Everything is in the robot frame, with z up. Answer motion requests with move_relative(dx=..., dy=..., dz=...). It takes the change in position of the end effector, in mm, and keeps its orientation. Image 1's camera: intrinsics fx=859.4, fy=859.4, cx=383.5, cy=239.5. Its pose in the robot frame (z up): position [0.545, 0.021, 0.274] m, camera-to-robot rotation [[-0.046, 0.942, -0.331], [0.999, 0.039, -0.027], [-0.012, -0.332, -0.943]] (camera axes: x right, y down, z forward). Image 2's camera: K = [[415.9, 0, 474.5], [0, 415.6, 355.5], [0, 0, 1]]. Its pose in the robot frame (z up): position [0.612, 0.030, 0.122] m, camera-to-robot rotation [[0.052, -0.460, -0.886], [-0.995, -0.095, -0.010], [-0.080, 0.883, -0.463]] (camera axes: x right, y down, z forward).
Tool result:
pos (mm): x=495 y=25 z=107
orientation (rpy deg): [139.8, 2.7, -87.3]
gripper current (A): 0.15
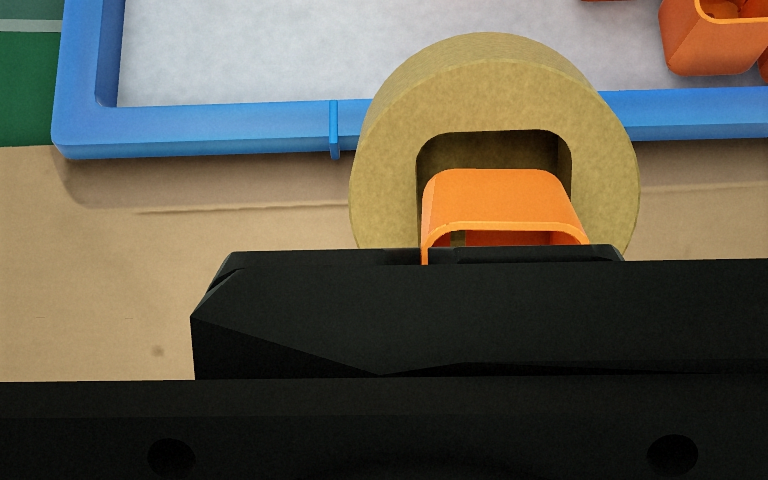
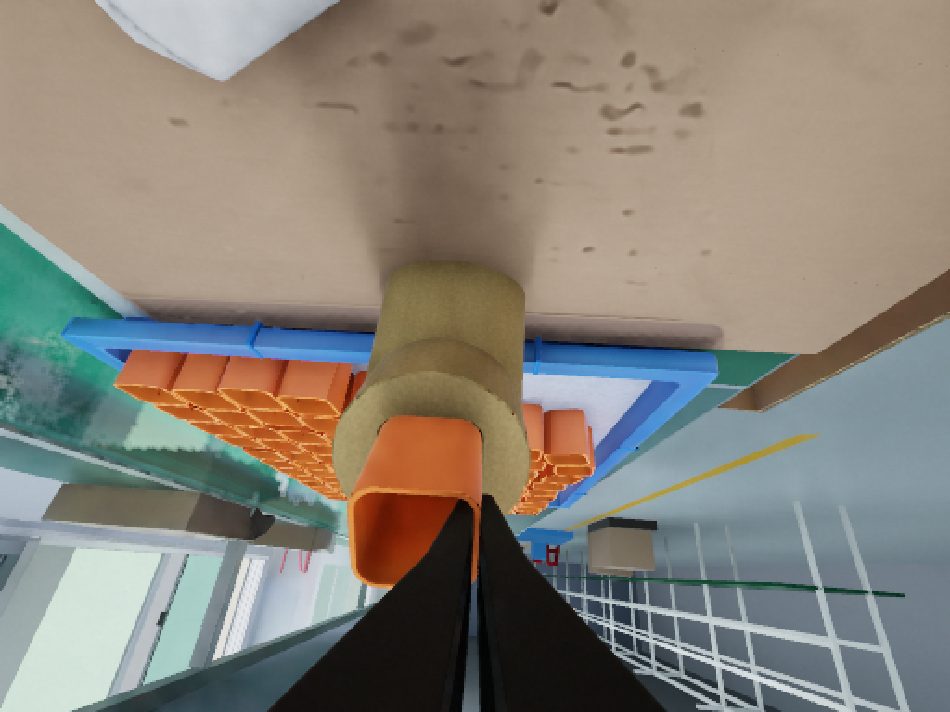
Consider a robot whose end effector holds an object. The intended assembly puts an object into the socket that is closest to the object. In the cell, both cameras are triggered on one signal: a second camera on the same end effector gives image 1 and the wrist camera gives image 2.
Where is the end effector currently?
x=495 y=25 z=107
